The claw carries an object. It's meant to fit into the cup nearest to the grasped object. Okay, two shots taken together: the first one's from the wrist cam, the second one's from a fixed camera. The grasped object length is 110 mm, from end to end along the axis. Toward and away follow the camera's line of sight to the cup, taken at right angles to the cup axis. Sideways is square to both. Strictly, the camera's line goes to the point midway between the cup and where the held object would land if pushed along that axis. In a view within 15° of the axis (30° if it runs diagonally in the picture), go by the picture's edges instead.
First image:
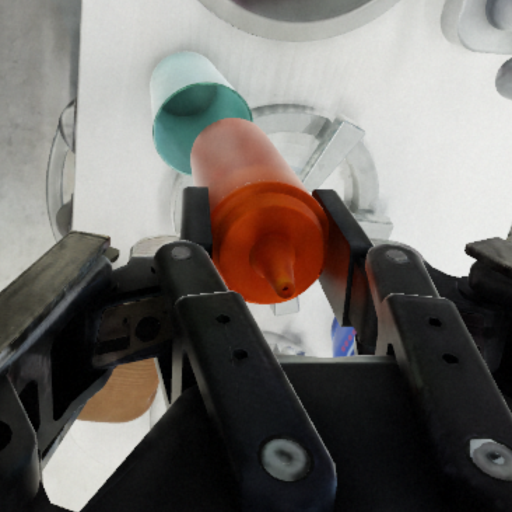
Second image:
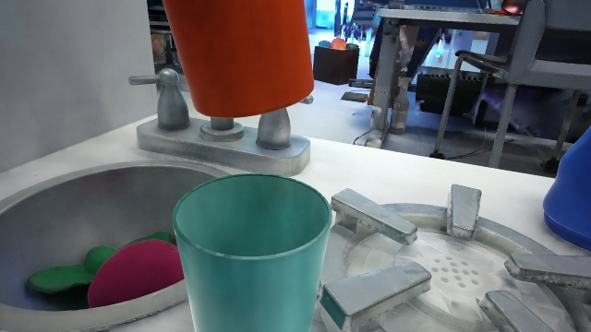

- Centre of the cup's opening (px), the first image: (203, 131)
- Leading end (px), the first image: (231, 157)
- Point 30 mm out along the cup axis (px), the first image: (215, 160)
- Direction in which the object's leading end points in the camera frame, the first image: [-0.05, -0.23, 0.97]
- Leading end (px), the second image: (255, 97)
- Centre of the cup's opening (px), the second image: (254, 207)
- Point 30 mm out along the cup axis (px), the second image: (254, 111)
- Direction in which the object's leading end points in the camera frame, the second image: [0.14, 0.87, 0.47]
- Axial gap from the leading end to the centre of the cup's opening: 32.2 mm
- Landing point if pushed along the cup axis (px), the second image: (255, 196)
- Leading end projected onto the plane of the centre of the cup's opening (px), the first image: (217, 127)
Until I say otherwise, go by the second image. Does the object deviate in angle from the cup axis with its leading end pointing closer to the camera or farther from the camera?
Farther
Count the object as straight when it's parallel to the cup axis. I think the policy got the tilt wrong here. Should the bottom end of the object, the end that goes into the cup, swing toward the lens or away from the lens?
toward
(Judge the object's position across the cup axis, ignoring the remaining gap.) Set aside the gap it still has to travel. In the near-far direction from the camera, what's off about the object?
It's too far from the camera.
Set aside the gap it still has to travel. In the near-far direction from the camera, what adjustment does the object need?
Move it nearer the camera.
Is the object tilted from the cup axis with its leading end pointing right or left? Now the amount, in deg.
11° right
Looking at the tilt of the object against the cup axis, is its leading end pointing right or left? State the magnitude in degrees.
11° right
